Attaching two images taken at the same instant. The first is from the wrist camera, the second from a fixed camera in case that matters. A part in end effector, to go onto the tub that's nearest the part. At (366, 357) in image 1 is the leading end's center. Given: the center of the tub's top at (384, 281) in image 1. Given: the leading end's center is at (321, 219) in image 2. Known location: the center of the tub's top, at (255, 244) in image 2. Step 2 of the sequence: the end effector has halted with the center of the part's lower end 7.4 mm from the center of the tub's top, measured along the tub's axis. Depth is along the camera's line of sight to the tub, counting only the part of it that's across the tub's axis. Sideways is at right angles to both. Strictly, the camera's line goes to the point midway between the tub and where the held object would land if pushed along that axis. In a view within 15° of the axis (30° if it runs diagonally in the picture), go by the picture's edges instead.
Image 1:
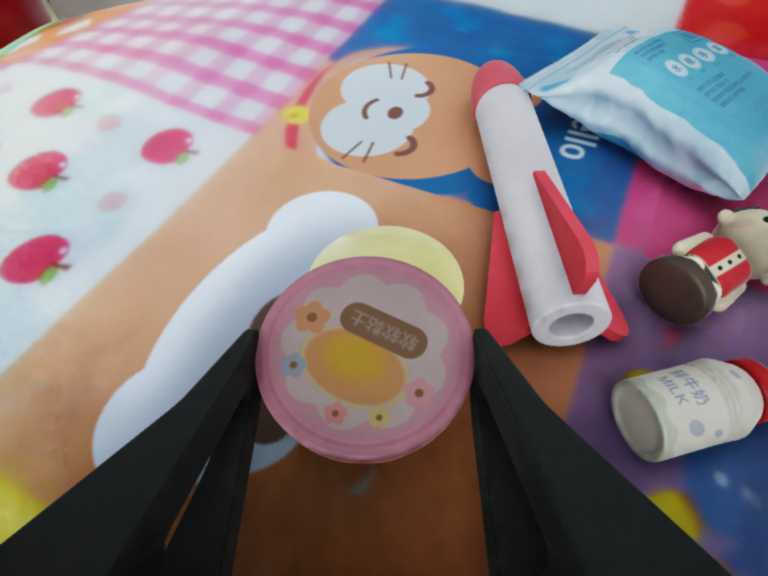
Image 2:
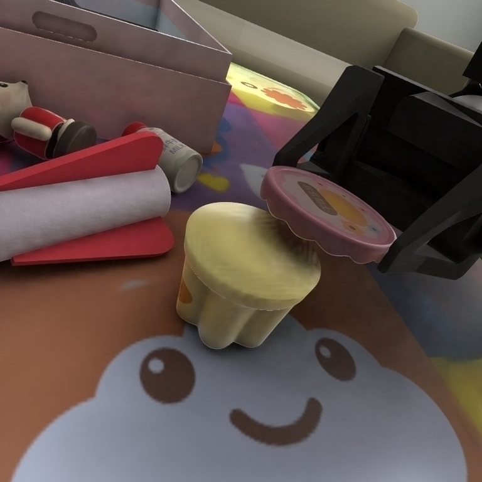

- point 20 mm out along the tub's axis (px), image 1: (383, 240)
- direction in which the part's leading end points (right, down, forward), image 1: [0.01, 0.51, 0.86]
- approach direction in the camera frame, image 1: [0.02, 0.61, 0.79]
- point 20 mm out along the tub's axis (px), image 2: (277, 199)
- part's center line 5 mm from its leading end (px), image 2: (328, 209)
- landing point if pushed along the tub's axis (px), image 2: (313, 233)
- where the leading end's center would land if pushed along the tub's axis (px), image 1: (367, 370)
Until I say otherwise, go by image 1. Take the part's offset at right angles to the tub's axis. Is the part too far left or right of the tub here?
left
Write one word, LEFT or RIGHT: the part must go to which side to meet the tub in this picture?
RIGHT
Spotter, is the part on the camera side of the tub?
Yes
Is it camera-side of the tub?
Yes.
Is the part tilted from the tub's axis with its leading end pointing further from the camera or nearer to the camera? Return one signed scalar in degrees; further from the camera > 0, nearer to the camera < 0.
7
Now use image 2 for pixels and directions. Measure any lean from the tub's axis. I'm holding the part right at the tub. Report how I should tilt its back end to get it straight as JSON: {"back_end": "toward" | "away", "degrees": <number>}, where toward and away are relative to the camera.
{"back_end": "toward", "degrees": 6}
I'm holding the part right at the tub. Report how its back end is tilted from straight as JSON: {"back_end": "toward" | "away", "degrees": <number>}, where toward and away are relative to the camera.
{"back_end": "away", "degrees": 6}
